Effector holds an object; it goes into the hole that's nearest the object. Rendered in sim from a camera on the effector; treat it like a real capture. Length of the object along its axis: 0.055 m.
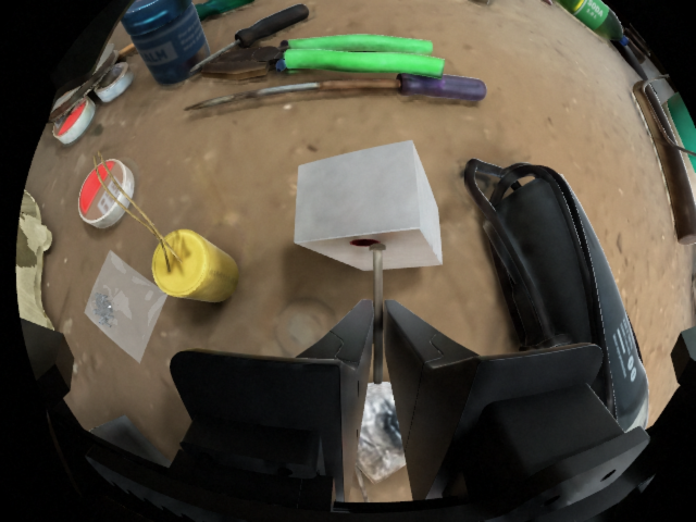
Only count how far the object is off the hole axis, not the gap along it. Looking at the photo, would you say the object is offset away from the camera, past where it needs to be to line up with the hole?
No

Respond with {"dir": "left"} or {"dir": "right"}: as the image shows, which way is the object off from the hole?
{"dir": "right"}
